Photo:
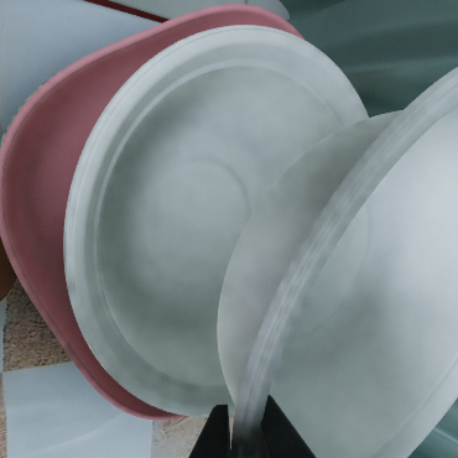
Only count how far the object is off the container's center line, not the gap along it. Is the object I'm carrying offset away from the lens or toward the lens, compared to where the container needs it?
It's offset away from the lens.
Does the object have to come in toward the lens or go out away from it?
in
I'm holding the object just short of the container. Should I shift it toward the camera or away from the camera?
I should shift it toward the camera.
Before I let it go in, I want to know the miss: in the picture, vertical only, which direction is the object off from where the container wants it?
Down
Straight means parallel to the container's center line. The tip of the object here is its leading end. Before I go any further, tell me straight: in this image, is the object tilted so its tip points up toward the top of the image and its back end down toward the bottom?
Yes
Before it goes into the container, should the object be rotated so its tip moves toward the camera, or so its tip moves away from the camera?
It should be rotated so its tip moves away from the camera.
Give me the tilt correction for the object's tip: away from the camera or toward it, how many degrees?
Away from the camera, 9°
